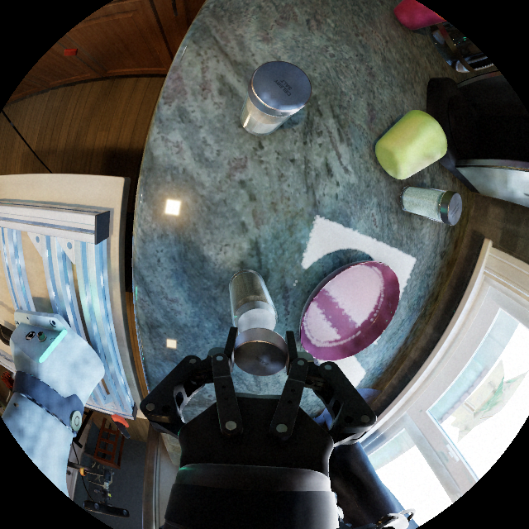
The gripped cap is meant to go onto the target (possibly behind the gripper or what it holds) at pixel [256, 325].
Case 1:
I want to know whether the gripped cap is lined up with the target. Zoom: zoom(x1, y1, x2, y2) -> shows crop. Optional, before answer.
zoom(230, 280, 330, 380)
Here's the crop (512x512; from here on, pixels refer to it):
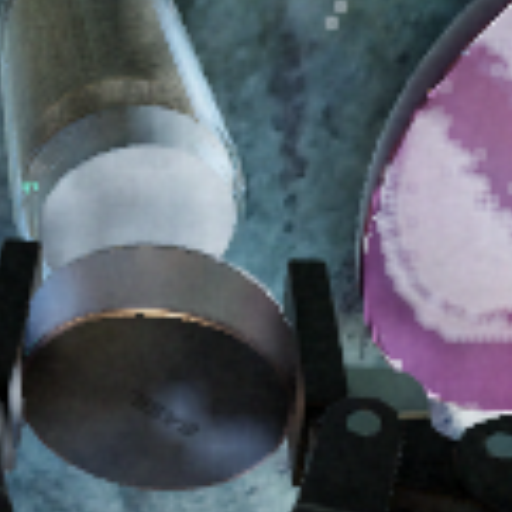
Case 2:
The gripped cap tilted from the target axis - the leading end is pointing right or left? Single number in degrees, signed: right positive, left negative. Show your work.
Leading end at (158, 344)
10 mm back along its center line: (153, 386)
If it were straight, that would be at (169, 386)
The difference has a component of 16.1 px left
At about 6.28 px/mm, that's 16.1 / 6.28 = 2.6 mm
Its rear end leans asin(2.6 / 10) = 15° that way, so its leading end points right
So: 15
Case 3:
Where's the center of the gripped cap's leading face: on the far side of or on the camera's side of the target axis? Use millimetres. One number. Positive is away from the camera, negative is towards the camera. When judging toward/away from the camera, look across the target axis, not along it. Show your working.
Leading end at (158, 344), target at (138, 232)
Gap along the axis ≈ 23.5 mm
Pushed straight on, it lands at (135, 256)
Its miss has a component of 22.7 px away from the camera
Scale that way ≈ 4.14 px/mm
Offset = 22.7 / 4.14 = 5.5 mm
So: 5.5
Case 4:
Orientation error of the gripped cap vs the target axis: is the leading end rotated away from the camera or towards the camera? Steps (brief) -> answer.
Leading end at (158, 344)
10 mm back along its center line: (153, 386)
If it were straight, that would be at (169, 386)
The difference has a component of 2.5 px towards the camera
At about 4.1 px/mm, that's 2.5 / 4.1 = 0.6 mm
Its rear end leans asin(0.6 / 10) = 3° that way, so its leading end points away from the camera
So: Away
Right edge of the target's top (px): (245, 203)
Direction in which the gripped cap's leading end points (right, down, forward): [0.07, -0.36, 0.93]
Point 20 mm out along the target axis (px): (158, 305)
